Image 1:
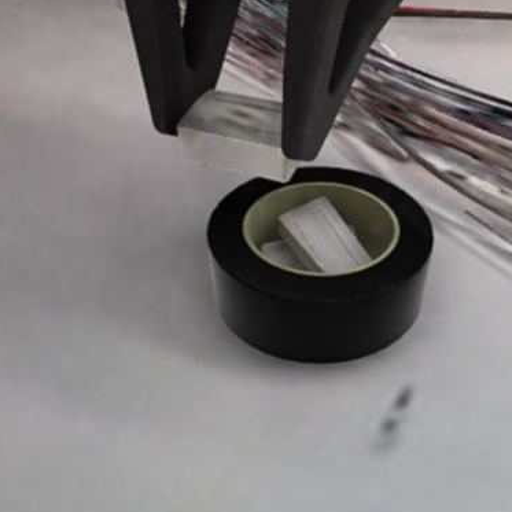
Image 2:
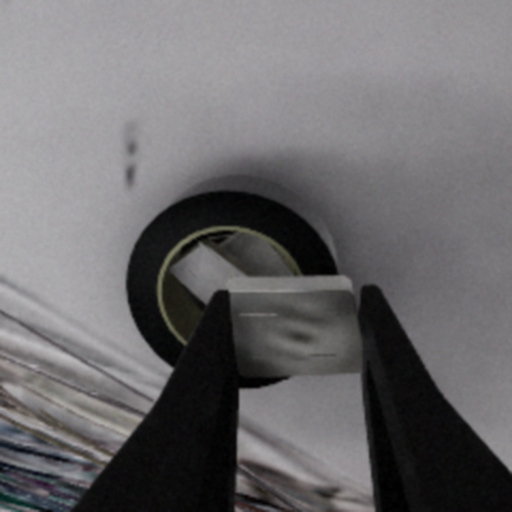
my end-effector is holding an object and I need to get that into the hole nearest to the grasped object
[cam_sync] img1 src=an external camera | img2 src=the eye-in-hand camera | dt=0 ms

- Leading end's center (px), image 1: (246, 149)
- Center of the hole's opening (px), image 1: (322, 223)
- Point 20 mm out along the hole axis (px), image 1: (323, 154)
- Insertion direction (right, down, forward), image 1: [-0.07, 0.77, 0.64]
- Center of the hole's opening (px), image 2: (230, 299)
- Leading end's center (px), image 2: (297, 317)
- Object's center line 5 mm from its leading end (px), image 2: (298, 327)
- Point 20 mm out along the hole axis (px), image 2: (219, 335)
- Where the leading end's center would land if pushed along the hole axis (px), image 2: (298, 283)
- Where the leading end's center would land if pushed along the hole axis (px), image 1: (251, 217)
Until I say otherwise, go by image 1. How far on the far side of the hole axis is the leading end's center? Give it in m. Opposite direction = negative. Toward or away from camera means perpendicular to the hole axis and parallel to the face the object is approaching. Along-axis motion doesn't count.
0.0032
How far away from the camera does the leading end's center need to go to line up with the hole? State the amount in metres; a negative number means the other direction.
-0.0032
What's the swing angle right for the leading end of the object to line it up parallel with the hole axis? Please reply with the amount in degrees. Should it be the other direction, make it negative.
-1
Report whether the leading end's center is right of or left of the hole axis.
Left
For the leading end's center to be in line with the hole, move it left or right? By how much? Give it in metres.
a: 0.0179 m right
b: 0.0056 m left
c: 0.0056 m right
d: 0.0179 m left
a
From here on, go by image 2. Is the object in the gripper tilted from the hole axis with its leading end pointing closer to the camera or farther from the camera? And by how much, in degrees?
Farther, 1°
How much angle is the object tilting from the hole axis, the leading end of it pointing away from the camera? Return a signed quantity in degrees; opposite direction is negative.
1
